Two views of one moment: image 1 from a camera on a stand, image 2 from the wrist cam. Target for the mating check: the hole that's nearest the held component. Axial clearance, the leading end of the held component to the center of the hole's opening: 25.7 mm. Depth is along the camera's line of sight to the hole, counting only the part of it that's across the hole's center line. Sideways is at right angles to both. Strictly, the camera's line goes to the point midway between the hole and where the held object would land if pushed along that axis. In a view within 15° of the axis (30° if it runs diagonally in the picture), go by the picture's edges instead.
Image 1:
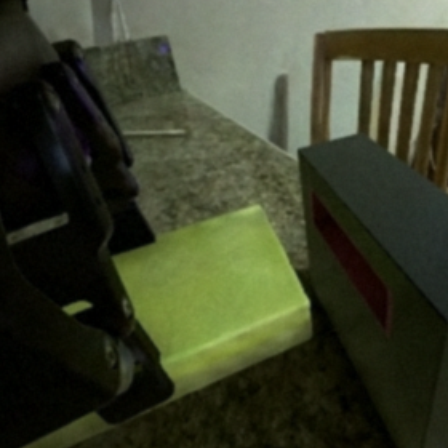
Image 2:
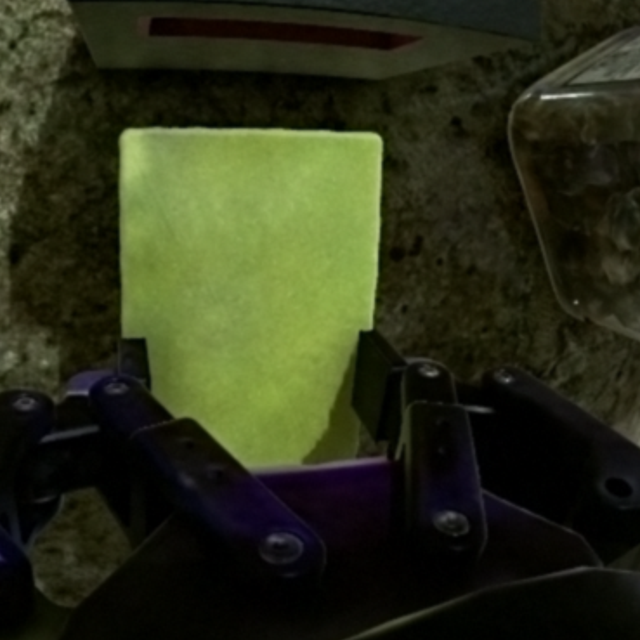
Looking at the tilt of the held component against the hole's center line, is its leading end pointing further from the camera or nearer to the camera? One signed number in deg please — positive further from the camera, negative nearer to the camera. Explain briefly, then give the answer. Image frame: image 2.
If it were straight, the held component would be seen about 88° from end-on
It's seen about 88° from end-on
Its back end leans 88 - 88 = 0°
Answer: 0

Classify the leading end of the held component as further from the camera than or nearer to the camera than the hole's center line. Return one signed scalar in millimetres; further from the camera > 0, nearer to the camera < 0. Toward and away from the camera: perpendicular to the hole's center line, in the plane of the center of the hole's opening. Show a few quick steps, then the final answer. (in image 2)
Image 2: leading end at [249, 128], hole at [285, 32]
Image 1: leading end at [284, 260], hole at [342, 249]
Let g be the gap along the axis, d the offset away from image 2's camera, and s the offset to the right in image 2
s ≈ -9.4 mm
In image 2 it looks 25.4 mm out along the axis: 0.98 g + 0.2 d + 0.01 s = 25.4
In image 1 it looks -4.2 mm across the axis (down is positive): 0.83 d + 0.56 s = -4.2
Solving: g = 25.8 mm, d = 1.3 mm
Answer: 1.3

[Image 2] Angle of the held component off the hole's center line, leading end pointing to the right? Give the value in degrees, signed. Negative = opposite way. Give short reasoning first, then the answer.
Leading end at [249, 128]
50 mm back along its center line: [246, 313]
If it were straight, that would be at [243, 313]
The difference has a component of 2.5 px to the right
At about 3.62 px/mm, that's 2.5 / 3.62 = 0.7 mm
Its back end leans asin(0.7 / 50) = 1° that way, so its leading end points to the left
Answer: -1

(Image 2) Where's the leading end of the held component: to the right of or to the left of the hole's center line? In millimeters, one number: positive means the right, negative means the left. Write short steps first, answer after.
Leading end at [249, 128], hole at [285, 32]
Gap along the axis ≈ 25.7 mm
Pushed straight in, it lands at [249, 33]
Its miss has a component of 35.8 px to the left
Scale that way ≈ 3.8 px/mm
Offset = 35.8 / 3.8 = 9.4 mm
Answer: -9.4

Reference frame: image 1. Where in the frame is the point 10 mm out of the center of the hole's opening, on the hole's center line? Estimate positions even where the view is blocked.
[322, 256]

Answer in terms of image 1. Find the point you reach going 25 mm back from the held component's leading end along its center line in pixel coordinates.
[230, 279]

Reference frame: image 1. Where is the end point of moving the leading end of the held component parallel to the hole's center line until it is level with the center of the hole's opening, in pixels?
[334, 242]

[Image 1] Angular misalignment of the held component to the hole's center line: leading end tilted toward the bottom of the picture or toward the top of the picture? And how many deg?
Up, 1 degree
